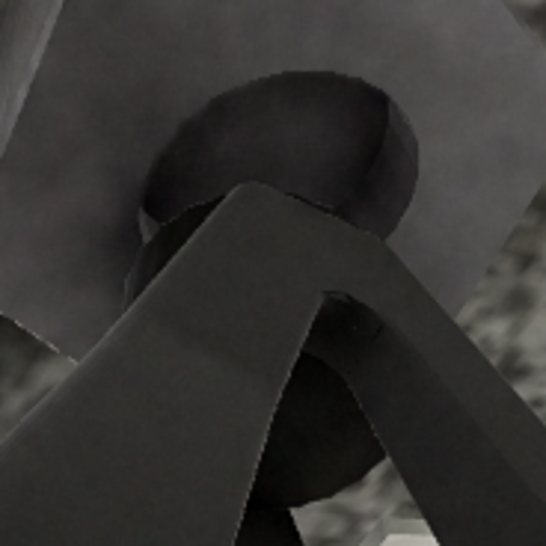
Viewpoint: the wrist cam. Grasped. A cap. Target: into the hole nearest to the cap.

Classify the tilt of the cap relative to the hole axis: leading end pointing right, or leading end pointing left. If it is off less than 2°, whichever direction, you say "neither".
right

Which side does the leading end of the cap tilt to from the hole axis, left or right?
right

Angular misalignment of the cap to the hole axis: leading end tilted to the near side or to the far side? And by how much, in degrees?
far side, 11°

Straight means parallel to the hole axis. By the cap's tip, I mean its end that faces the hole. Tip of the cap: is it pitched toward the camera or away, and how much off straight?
Away, 11°

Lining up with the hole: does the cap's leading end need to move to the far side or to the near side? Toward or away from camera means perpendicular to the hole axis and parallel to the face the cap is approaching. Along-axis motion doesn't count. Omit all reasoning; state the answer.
near side

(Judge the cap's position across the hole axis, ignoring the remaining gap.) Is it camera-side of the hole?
No.
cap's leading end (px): (257, 301)
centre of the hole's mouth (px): (282, 193)
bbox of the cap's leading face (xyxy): [123, 184, 392, 407]
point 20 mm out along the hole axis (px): (356, 364)
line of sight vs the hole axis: 44°
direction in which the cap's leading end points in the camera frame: [0.00, -0.41, 0.91]
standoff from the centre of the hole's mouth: 3.6 mm
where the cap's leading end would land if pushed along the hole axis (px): (247, 273)
